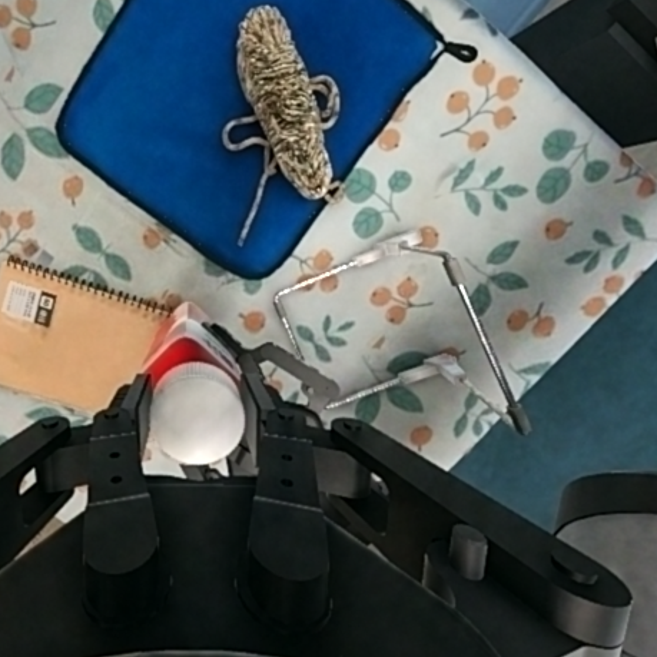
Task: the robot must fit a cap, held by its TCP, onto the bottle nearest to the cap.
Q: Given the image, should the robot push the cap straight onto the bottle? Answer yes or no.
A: No. Move the cap 5.2 mm to the left and 19.5 mm away from the viewer. Then push it straight on.

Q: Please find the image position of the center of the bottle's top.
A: (185, 434)

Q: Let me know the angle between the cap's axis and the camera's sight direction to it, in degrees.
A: 25°

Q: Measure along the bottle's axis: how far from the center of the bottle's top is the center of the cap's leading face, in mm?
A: 6.3 mm

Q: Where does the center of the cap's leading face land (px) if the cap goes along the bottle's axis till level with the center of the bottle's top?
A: (196, 398)

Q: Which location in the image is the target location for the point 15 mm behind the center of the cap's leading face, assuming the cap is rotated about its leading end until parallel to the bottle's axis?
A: (196, 420)

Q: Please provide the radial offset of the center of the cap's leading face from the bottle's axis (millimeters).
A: 20.1 mm
